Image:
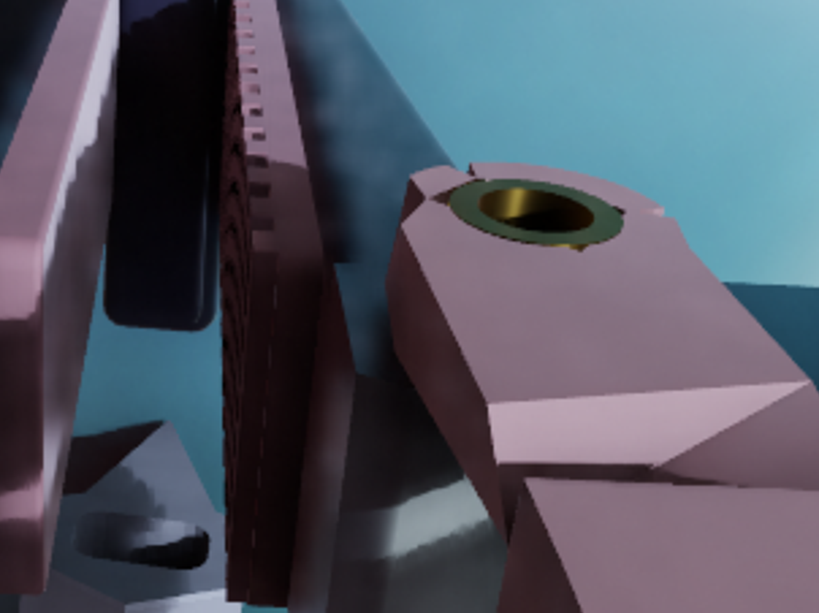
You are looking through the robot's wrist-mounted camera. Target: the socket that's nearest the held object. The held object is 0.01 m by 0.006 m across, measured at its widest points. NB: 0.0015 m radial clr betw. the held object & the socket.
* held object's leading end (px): [160, 327]
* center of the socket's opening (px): [141, 539]
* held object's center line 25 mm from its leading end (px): [174, 36]
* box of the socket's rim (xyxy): [71, 511, 209, 569]
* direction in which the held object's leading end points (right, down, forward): [-0.05, 0.98, 0.20]
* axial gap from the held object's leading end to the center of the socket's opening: 21.6 mm
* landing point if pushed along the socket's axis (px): [136, 541]
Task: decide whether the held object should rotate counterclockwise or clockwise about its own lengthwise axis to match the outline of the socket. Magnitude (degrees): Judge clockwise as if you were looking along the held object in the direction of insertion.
counterclockwise, 7 deg
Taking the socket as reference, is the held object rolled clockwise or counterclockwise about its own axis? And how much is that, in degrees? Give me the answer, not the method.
clockwise, 7 deg
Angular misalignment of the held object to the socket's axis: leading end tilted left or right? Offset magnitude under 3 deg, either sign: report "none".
right
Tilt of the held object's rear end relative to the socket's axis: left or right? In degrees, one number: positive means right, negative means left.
-4
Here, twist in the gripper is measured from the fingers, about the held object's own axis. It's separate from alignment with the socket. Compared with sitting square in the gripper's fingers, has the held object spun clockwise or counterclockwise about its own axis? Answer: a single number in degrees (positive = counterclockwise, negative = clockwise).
-11
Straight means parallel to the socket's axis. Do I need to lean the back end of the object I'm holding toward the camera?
Yes.
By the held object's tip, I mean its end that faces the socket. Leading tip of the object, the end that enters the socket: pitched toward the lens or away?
Toward the lens
